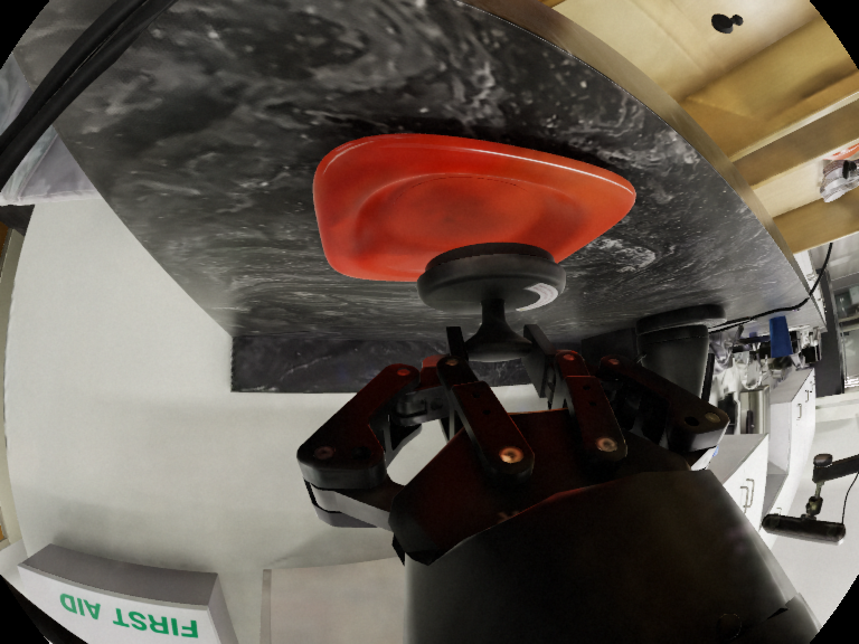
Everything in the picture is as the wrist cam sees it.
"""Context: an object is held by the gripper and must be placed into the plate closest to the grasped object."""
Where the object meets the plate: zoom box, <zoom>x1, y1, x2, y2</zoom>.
<zoom>250, 70, 730, 550</zoom>
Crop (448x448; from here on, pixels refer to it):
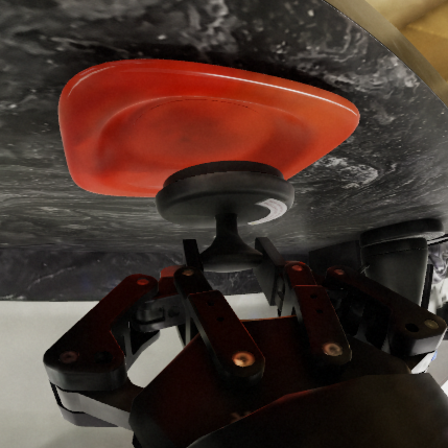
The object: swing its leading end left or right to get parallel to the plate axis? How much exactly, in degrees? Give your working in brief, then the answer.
Leading end at (223,185)
30 mm back along its center line: (227,239)
If it were straight, that would be at (228,239)
The difference has a component of 0.6 px left
At about 1.89 px/mm, that's 0.6 / 1.89 = 0.3 mm
Its tail end leans asin(0.3 / 30) = 1° that way, so its leading end points right
Answer: left, 1°
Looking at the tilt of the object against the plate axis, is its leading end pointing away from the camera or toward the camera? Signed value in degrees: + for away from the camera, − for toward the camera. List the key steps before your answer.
If it were straight, the object would be seen about 71° from end-on
It's seen about 70° from end-on
Its tail end leans 71 - 70 = 1° toward the camera, so its leading end points away from the camera
Answer: 1
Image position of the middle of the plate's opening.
(199,160)
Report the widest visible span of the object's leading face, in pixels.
121 px
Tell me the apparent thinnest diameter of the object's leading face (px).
42 px
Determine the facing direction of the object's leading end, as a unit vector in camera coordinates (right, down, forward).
[-0.03, -0.98, 0.20]
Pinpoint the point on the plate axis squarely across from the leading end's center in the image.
(201,188)
